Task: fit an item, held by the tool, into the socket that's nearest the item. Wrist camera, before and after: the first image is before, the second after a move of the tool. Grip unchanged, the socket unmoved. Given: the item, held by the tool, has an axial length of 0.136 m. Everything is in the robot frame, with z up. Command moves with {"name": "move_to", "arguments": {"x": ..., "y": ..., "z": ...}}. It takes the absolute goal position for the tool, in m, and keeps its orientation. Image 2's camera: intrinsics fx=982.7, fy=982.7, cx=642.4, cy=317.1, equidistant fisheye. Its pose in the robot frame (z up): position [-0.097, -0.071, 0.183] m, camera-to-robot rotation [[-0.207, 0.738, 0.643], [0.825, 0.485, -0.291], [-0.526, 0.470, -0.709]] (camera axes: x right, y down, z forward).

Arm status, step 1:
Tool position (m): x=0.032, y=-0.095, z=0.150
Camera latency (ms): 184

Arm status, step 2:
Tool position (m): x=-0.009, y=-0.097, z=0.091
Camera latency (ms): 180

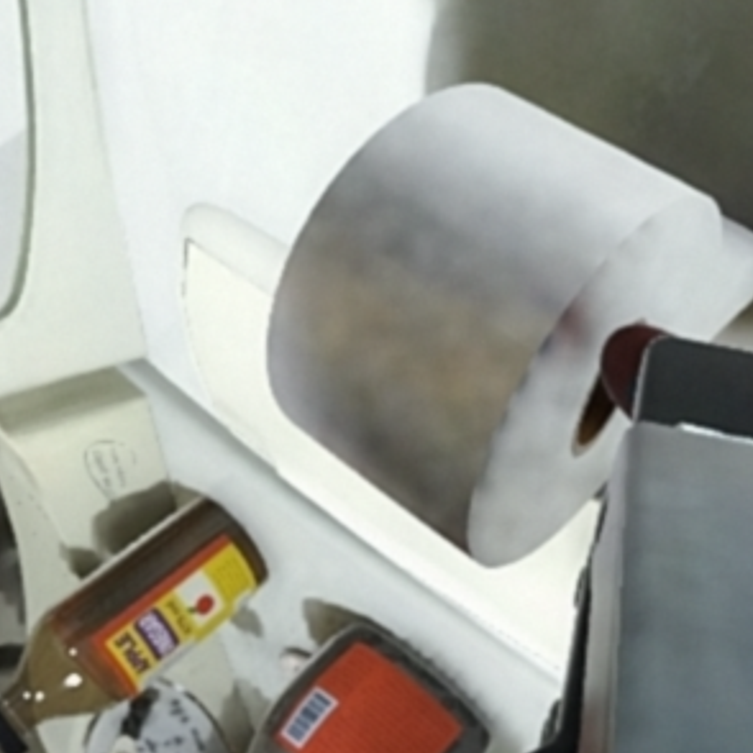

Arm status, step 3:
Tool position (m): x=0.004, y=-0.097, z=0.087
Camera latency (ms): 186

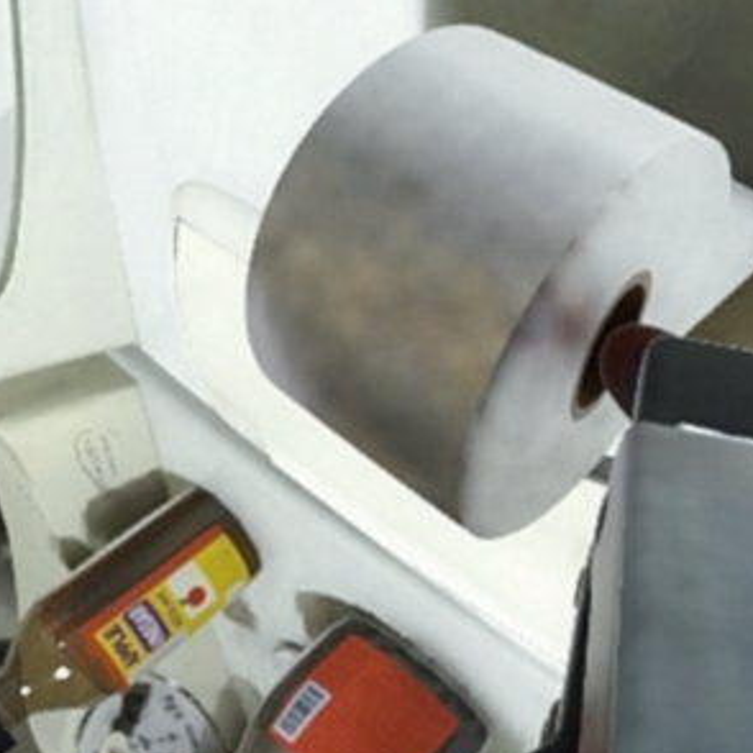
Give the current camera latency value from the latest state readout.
186 ms
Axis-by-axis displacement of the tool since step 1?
x=-0.028, y=-0.002, z=-0.063
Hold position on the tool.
{"name": "move_to", "arguments": {"x": 0.004, "y": -0.097, "z": 0.087}}
